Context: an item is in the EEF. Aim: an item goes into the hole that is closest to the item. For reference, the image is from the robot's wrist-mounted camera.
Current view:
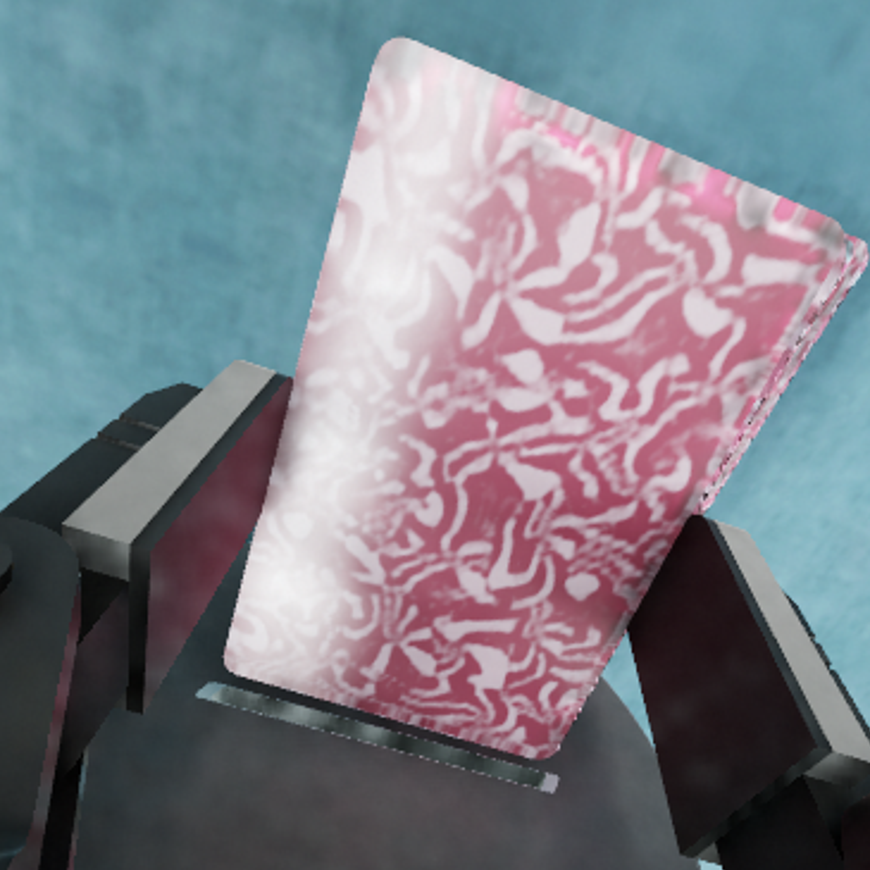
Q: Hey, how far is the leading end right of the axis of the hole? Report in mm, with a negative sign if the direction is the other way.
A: -0.2
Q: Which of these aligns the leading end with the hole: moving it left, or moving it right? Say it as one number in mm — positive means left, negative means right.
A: -0.2
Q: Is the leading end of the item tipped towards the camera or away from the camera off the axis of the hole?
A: Towards
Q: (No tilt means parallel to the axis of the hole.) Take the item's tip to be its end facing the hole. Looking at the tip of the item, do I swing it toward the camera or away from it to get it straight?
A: Away
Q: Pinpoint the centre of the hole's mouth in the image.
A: [386, 738]
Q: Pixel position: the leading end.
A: [392, 719]
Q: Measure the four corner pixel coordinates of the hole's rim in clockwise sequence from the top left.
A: [218, 683], [545, 773], [547, 791], [210, 699]
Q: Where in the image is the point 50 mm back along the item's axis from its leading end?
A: [505, 458]
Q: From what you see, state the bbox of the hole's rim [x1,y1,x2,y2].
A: [210, 683, 547, 791]
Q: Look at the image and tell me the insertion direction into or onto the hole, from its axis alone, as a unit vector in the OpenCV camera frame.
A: [-0.32, 0.84, 0.44]
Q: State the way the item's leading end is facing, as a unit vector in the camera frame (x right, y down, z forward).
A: [-0.35, 0.87, 0.36]
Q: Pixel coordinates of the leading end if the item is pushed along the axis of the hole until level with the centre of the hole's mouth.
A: [384, 738]
